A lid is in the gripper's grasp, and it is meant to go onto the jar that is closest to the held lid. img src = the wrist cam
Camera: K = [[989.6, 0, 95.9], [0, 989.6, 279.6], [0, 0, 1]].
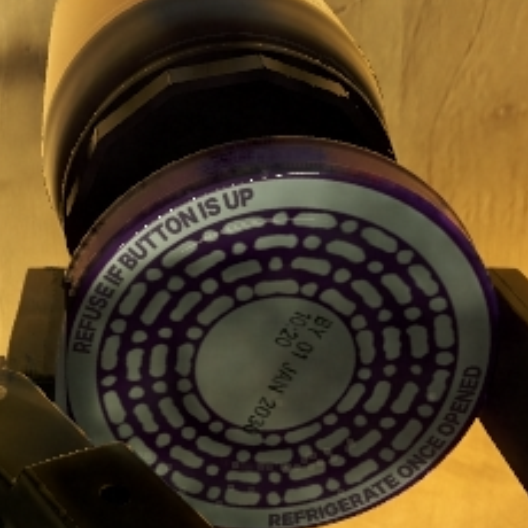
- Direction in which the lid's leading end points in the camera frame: [0.00, -0.49, 0.87]
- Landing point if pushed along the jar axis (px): x=242, y=254
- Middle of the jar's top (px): x=235, y=231
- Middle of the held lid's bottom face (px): x=266, y=336
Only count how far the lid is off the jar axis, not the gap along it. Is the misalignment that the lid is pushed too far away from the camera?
Yes
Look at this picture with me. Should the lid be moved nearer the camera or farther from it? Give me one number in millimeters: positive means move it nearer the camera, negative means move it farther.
+5 mm
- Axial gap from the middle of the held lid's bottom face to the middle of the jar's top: 27 mm
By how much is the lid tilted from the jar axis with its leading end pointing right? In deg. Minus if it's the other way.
1
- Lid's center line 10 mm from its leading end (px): x=276, y=373
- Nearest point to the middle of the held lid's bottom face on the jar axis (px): x=259, y=311
